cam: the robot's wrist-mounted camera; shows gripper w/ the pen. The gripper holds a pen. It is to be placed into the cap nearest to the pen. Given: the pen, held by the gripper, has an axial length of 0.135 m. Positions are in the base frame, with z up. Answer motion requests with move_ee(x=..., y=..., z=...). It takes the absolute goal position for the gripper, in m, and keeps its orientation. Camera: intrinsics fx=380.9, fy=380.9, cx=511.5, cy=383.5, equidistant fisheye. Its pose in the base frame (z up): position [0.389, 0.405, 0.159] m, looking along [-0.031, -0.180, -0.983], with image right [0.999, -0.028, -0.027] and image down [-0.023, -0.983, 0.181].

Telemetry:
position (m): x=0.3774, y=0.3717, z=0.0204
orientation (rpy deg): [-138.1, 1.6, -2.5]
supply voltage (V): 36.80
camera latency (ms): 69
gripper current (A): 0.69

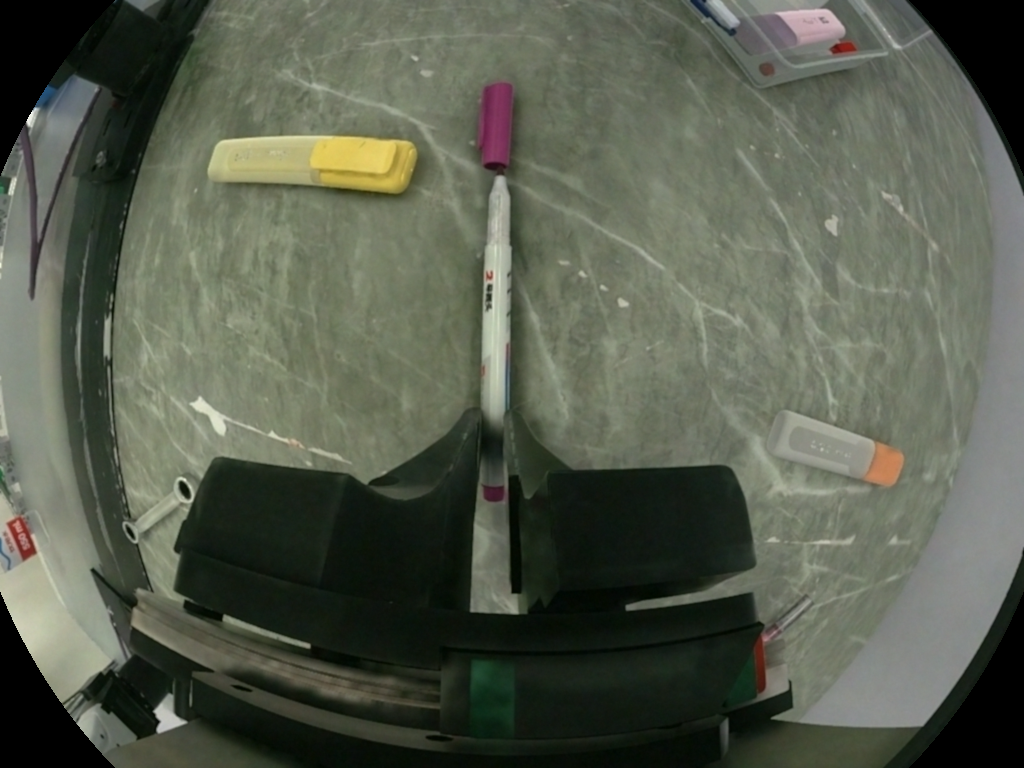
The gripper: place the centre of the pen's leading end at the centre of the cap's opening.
move_ee(x=0.3749, y=0.3732, z=0.0161)
